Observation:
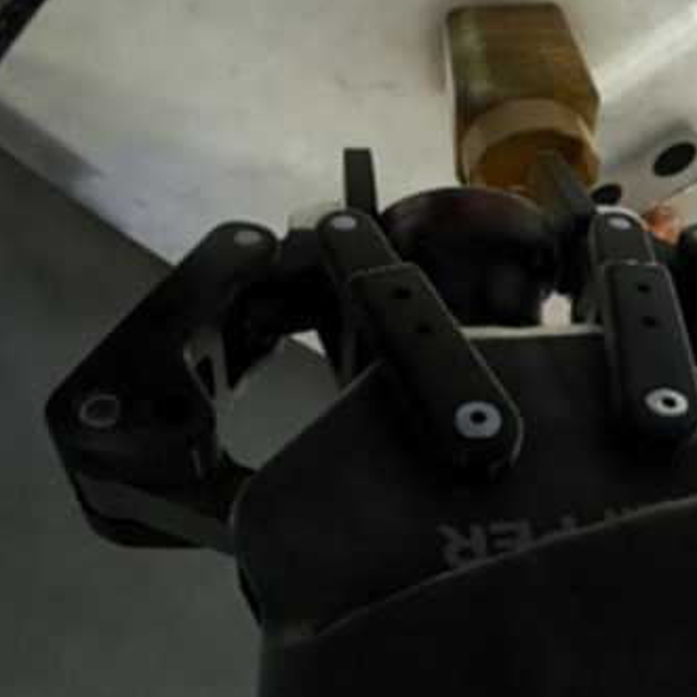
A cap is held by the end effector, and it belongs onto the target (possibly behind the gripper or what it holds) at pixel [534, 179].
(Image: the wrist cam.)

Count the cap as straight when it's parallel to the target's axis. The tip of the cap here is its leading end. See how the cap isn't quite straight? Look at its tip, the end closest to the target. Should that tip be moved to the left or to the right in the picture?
Left
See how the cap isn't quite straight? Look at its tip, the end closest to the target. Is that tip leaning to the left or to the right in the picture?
Right
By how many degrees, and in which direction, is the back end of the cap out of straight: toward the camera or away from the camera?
3.2°, away from the camera
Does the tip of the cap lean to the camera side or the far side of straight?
It leans to the camera side, by 3.2°.
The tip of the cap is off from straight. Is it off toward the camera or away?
toward
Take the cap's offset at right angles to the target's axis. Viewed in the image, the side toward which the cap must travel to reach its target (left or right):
Right
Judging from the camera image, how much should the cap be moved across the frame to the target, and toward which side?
22.8 mm toward the right
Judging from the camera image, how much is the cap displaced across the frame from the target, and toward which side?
22.8 mm toward the left
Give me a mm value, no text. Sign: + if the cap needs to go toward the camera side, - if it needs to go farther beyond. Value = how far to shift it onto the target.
-12.1
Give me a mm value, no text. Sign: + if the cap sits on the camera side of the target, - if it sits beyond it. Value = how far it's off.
12.1
